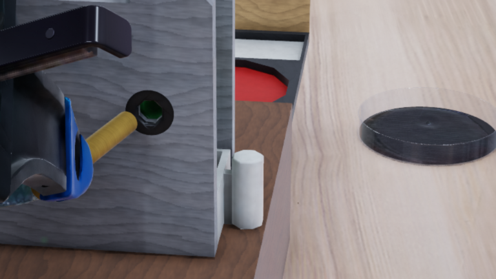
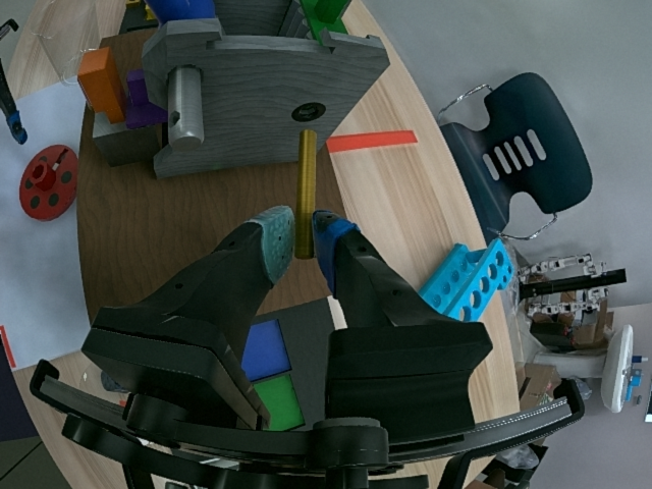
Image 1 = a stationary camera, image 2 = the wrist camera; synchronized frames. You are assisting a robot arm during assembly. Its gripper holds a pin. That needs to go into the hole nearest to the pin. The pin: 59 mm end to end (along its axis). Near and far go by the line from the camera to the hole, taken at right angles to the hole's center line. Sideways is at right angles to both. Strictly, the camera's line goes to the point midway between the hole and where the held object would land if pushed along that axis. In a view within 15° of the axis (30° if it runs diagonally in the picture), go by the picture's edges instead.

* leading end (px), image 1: [128, 121]
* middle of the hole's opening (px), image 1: [149, 112]
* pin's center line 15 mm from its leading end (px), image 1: [107, 137]
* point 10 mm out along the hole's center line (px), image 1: [144, 124]
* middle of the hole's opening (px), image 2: [308, 112]
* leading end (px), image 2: [308, 133]
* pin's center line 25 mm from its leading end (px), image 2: [306, 180]
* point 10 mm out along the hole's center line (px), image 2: [312, 128]
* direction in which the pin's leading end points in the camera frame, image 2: [0.00, -0.98, 0.22]
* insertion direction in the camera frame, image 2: [-0.22, -0.97, 0.10]
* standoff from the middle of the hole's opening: 15 mm
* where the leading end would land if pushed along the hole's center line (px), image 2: [302, 108]
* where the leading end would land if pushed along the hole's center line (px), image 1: [137, 104]
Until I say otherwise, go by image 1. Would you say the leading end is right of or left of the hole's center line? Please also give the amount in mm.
6 mm left
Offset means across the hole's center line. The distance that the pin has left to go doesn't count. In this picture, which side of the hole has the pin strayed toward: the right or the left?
It has strayed toward the left.
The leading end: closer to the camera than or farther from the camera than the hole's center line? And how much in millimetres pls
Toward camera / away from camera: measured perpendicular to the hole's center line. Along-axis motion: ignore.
0 mm
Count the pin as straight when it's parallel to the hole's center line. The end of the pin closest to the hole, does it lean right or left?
It leans right.
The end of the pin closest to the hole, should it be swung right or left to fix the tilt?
It should be swung left.
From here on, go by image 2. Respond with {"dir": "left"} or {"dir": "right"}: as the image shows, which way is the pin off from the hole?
{"dir": "left"}
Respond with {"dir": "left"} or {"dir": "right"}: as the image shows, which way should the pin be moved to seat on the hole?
{"dir": "right"}
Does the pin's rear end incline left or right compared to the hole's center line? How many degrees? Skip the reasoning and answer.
12° left
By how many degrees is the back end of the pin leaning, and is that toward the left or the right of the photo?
12°, toward the left.
